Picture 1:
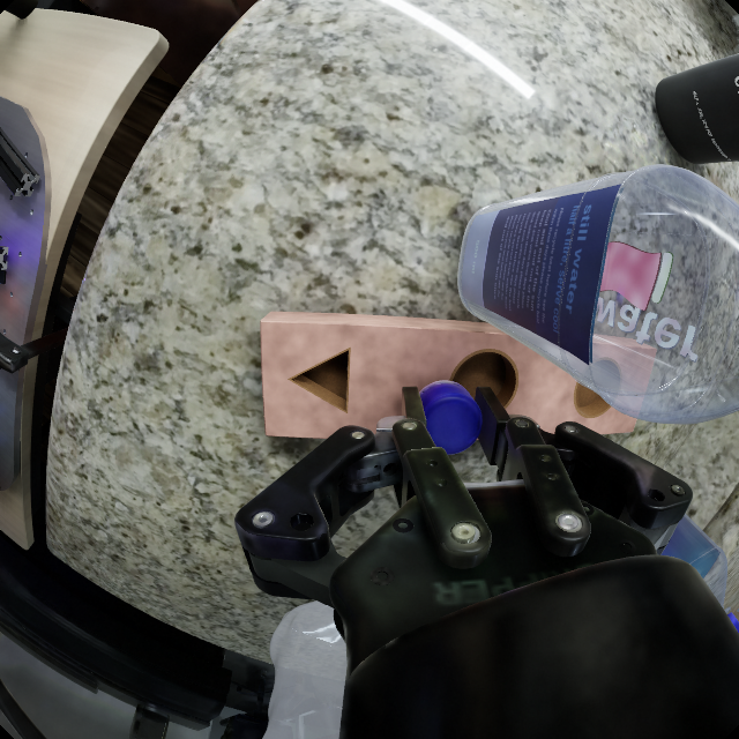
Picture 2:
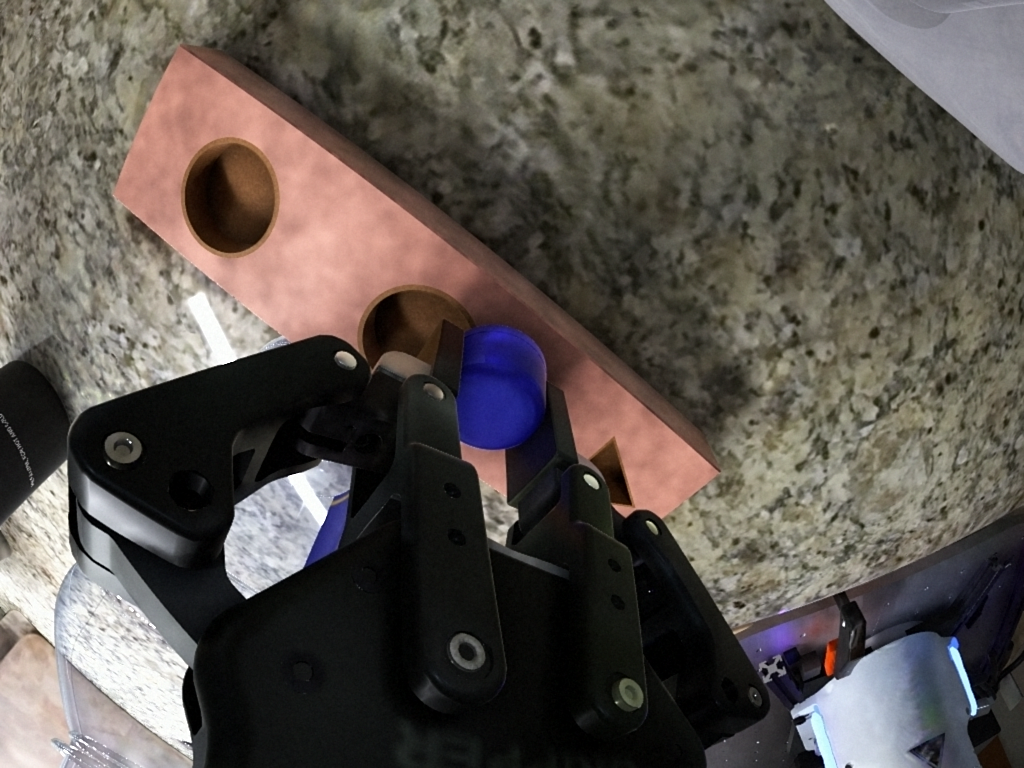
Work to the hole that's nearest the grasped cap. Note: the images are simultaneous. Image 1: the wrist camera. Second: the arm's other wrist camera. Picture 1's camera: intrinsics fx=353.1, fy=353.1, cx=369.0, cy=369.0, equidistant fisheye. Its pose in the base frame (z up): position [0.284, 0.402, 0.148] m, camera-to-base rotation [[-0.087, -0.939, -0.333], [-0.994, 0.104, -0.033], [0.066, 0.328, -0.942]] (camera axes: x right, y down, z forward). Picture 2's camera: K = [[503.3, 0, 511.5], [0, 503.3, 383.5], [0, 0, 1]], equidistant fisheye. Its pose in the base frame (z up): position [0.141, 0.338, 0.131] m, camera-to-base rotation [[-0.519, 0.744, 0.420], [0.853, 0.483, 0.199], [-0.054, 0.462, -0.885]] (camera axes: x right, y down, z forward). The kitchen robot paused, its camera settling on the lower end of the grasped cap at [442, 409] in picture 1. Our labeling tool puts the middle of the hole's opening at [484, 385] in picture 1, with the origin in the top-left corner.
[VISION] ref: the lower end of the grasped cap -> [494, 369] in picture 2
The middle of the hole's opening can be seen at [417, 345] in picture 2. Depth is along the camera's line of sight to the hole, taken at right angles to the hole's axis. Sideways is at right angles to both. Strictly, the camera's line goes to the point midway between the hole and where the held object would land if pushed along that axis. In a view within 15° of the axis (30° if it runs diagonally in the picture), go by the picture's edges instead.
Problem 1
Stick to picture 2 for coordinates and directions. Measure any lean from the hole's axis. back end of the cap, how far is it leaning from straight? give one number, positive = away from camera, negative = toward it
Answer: +5.8°
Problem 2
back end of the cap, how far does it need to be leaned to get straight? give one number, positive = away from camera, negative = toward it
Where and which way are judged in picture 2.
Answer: -5.8°
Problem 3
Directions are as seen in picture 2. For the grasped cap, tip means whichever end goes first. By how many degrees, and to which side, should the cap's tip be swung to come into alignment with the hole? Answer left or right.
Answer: 2.7 degrees, right
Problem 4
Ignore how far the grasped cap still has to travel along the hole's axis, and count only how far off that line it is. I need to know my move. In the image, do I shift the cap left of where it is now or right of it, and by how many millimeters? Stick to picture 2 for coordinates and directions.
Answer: Left of it, 24.9 mm
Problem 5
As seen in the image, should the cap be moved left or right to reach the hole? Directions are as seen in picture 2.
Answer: Left
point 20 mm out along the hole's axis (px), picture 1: [499, 401]
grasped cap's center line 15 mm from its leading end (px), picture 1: [448, 421]
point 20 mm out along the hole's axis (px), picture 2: [401, 374]
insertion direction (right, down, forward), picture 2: [0.05, -0.46, 0.89]
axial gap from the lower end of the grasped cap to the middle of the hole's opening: 4.6 mm
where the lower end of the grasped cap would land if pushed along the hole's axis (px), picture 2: [496, 363]
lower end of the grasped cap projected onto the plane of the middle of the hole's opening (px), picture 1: [440, 406]
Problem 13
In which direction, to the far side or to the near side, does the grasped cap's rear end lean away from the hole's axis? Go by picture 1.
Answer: near side
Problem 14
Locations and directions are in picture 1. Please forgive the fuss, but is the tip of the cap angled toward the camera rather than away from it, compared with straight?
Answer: No
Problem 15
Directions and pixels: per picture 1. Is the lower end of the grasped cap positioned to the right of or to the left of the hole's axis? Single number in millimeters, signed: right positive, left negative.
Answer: -24.3
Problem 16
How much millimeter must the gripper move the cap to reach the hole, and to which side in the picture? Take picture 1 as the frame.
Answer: 24.3 mm to the right
